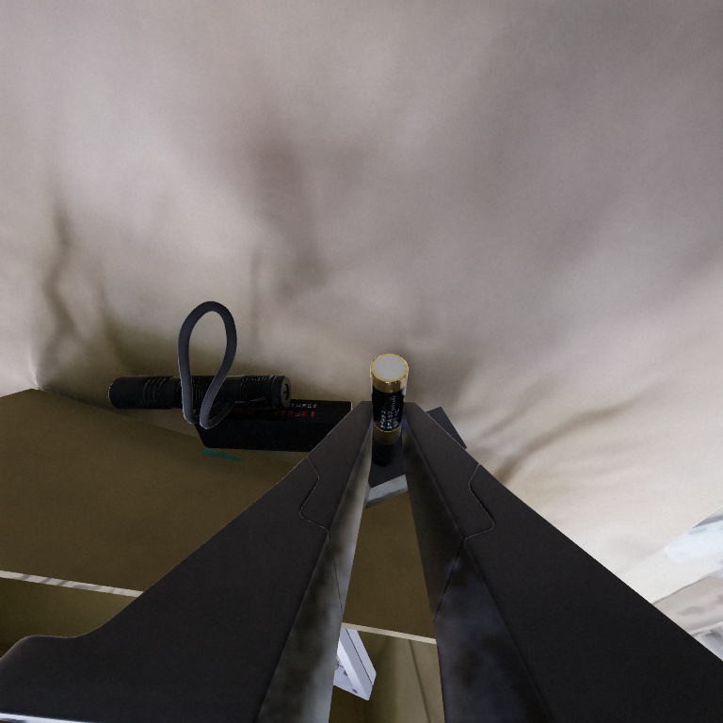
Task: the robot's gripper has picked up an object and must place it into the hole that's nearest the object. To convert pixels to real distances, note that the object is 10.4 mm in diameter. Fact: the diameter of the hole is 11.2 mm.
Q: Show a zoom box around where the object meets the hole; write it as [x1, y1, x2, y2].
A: [320, 360, 450, 490]
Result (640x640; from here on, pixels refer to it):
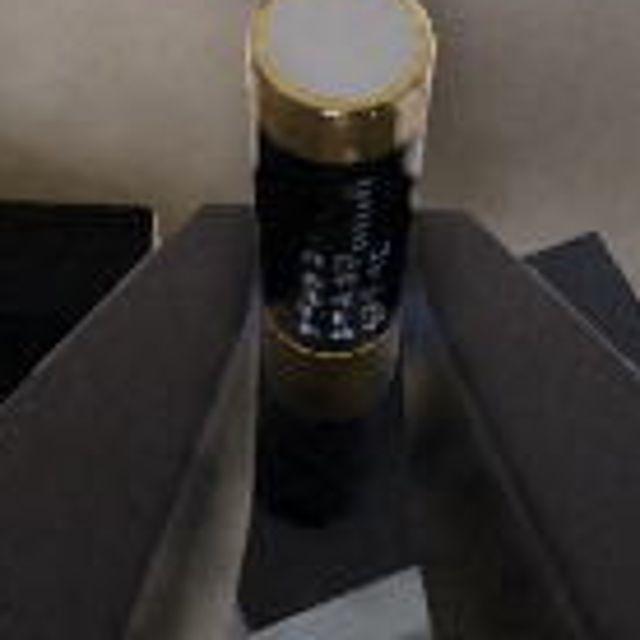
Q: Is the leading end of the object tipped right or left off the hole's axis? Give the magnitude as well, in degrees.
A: 6° right
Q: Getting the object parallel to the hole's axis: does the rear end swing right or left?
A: right
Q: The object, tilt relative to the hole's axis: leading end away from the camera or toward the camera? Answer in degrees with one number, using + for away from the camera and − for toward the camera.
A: 2
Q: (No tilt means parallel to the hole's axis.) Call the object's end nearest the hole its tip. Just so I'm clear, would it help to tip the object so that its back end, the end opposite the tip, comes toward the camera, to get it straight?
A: No
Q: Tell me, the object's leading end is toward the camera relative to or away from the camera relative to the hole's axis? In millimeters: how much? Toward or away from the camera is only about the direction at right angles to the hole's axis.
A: 4.4 mm away
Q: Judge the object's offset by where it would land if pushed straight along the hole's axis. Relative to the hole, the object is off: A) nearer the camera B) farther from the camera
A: B
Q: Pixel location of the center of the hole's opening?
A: (308, 458)
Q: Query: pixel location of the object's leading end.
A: (328, 367)
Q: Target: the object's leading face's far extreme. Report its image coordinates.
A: (345, 310)
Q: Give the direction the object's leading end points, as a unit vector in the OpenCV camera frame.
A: [0.06, 0.61, 0.79]
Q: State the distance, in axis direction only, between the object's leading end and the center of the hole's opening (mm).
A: 8.5
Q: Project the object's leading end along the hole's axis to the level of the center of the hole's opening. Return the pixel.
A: (316, 407)
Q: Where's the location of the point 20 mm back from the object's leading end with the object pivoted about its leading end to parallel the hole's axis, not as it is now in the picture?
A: (363, 248)
